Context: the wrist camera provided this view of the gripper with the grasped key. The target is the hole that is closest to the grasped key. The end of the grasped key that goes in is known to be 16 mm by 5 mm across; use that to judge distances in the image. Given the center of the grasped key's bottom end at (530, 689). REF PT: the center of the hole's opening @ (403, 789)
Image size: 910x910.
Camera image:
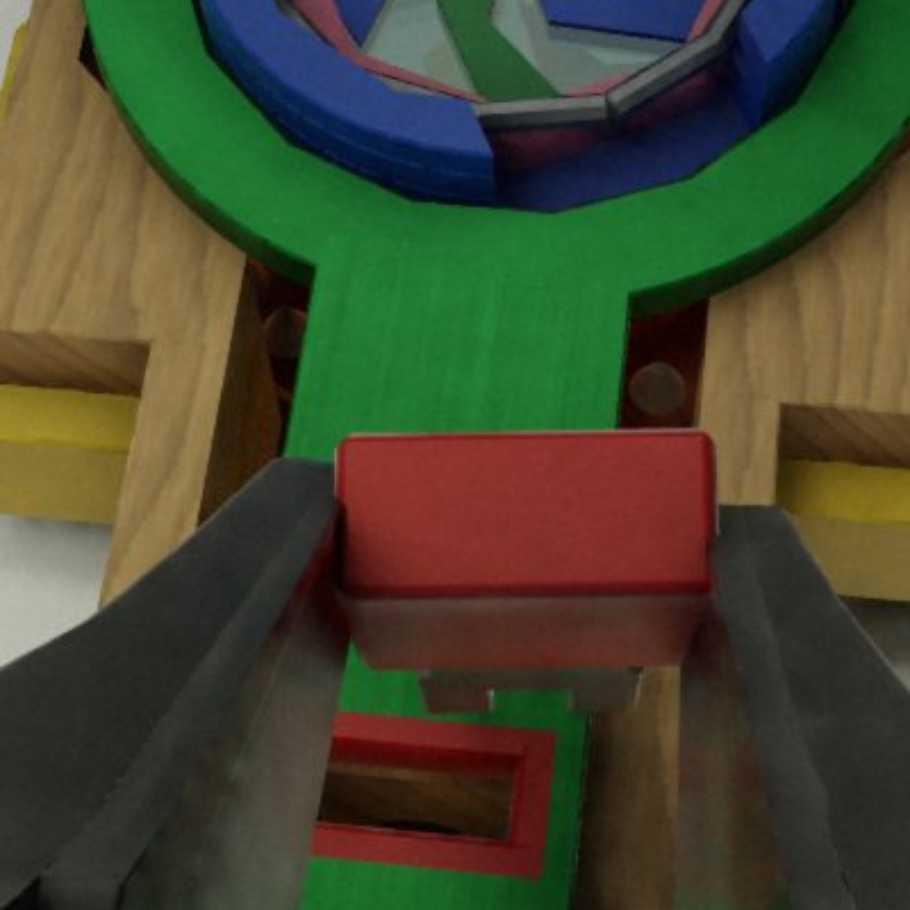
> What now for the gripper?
Swing the grasped key's top 8.9 degrees farther from the camera, pivoting on its leading end. Turn it 6.7 degrees clockwise, as seen from its top. Move the grasped key 10 mm left and 5 mm closer to the camera. Then push it straight in.
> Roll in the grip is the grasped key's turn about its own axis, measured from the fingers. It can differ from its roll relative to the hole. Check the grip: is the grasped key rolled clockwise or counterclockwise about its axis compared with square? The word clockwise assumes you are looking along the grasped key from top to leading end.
counterclockwise
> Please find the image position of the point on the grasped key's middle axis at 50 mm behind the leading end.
(526, 519)
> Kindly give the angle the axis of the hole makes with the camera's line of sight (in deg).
18.1 degrees
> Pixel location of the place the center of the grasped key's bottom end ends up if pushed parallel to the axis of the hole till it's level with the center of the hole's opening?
(530, 716)
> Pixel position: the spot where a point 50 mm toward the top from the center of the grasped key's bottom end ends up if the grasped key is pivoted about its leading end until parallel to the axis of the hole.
(530, 395)
